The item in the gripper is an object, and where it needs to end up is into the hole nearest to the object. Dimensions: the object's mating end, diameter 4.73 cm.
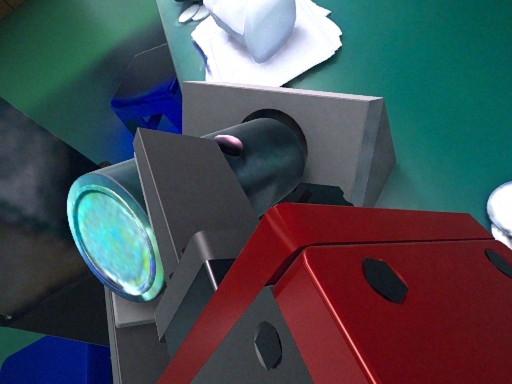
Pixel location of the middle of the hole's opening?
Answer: (268, 150)
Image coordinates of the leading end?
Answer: (268, 158)
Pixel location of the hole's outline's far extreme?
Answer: (237, 163)
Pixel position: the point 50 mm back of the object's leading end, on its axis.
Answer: (218, 185)
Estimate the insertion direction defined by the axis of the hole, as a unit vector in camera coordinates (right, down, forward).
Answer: [0.47, -0.26, 0.84]
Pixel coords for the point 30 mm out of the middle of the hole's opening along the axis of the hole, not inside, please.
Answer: (243, 159)
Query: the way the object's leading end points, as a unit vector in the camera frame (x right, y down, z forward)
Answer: [0.50, -0.33, 0.80]
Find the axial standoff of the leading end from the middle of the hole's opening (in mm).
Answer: 4 mm
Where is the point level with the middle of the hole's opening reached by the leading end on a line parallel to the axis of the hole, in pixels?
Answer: (271, 157)
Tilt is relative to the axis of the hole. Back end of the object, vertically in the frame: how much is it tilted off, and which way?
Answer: 3°, down
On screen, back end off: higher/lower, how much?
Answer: Lower, 3°
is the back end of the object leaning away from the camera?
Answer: yes
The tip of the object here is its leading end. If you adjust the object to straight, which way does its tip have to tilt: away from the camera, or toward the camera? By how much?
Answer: Away from the camera, 4 degrees
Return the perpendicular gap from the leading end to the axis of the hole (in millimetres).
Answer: 4 mm
